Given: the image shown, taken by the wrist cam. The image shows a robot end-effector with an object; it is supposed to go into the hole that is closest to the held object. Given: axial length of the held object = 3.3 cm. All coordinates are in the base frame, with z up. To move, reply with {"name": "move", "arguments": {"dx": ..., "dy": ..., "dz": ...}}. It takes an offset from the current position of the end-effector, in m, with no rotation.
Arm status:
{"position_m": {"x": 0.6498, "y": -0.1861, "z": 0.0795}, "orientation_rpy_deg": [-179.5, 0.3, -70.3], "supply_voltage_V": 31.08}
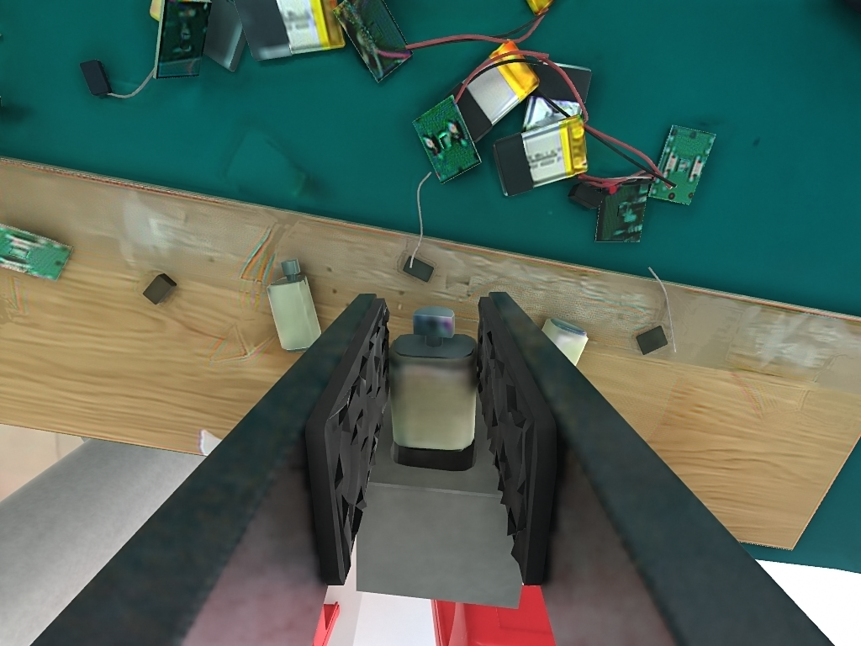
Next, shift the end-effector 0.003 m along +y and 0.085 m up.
{"name": "move", "arguments": {"dx": 0.0000, "dy": 0.0030, "dz": 0.0850}}
